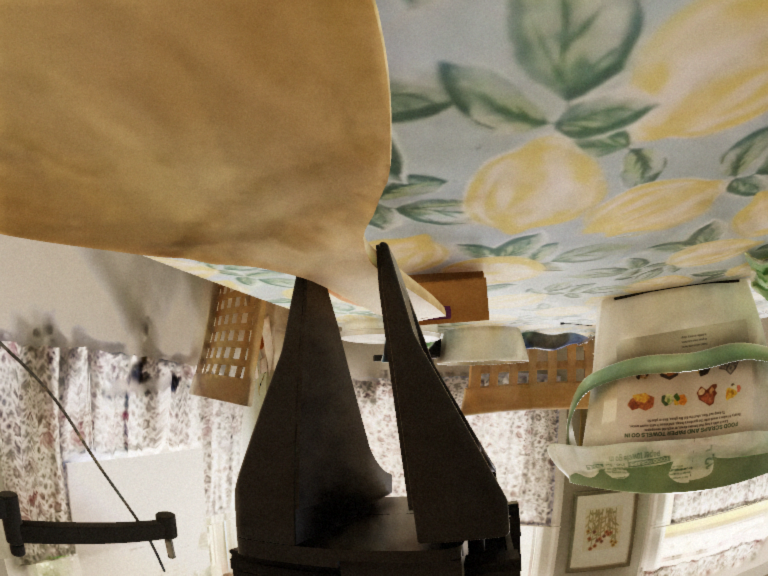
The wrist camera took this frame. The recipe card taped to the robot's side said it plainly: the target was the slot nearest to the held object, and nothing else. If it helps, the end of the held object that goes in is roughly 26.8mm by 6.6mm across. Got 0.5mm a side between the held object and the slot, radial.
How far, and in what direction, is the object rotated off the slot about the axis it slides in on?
7 degrees counterclockwise

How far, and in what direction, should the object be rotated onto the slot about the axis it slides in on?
7 degrees clockwise

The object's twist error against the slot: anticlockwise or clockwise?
The twist error is anticlockwise.

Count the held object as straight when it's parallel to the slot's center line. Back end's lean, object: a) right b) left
b

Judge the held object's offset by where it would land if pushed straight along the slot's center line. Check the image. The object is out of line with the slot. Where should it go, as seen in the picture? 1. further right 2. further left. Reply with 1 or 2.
2

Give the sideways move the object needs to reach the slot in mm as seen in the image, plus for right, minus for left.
-1.6 mm

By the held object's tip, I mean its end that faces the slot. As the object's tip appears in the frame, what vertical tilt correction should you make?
Tip tilted up
